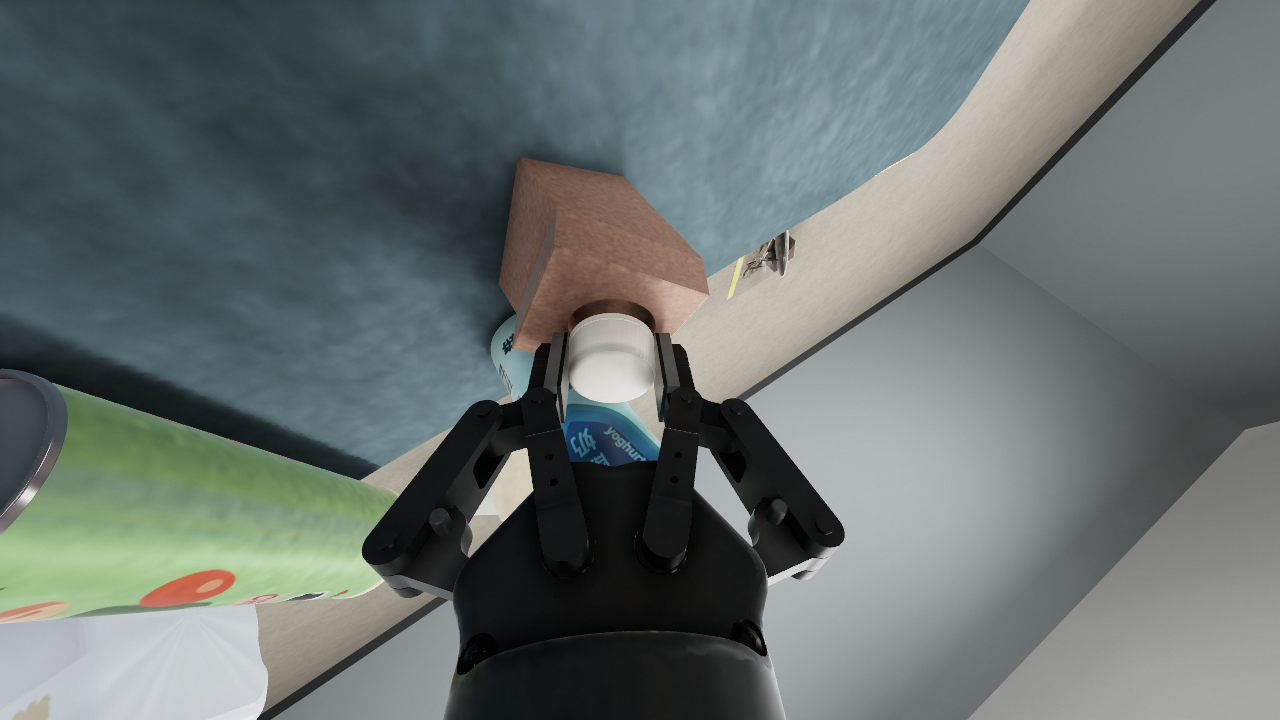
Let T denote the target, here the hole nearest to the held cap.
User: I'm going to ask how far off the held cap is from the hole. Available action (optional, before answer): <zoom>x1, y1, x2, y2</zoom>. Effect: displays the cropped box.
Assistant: <zoom>560, 290, 700, 430</zoom>
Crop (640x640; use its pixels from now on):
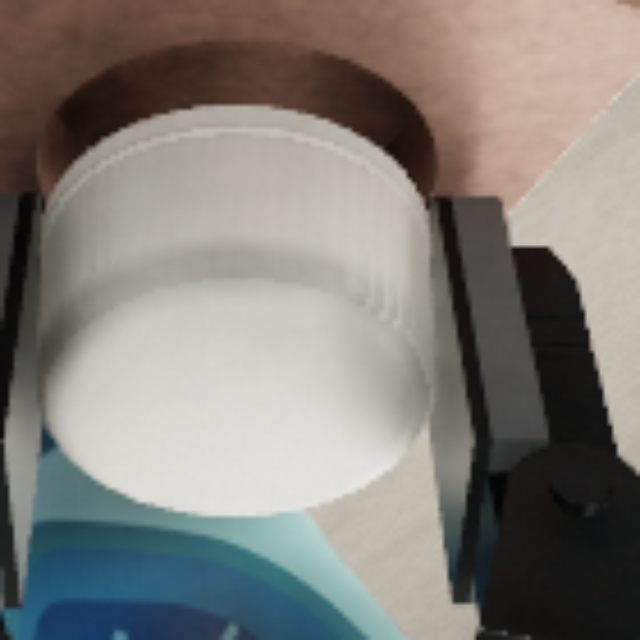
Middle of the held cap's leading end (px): (236, 247)
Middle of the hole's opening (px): (238, 173)
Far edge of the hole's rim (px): (239, 285)
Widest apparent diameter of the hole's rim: 401 px
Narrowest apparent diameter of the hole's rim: 244 px
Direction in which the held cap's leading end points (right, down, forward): [-0.05, -0.76, 0.65]
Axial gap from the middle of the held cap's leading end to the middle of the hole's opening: 6 mm
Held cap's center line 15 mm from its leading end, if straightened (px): (238, 371)
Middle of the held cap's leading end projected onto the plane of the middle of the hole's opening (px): (236, 199)
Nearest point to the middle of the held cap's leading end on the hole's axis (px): (239, 221)

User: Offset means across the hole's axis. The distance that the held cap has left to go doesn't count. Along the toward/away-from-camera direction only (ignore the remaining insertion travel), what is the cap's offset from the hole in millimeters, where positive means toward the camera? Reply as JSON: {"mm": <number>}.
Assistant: {"mm": -4}

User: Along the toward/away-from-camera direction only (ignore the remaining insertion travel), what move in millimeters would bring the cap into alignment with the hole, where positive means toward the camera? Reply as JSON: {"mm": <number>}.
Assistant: {"mm": 4}

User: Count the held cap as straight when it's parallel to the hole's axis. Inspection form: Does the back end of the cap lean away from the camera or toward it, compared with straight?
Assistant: The back end leans 8° toward the camera.

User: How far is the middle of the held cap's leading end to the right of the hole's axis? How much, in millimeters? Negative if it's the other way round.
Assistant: 0
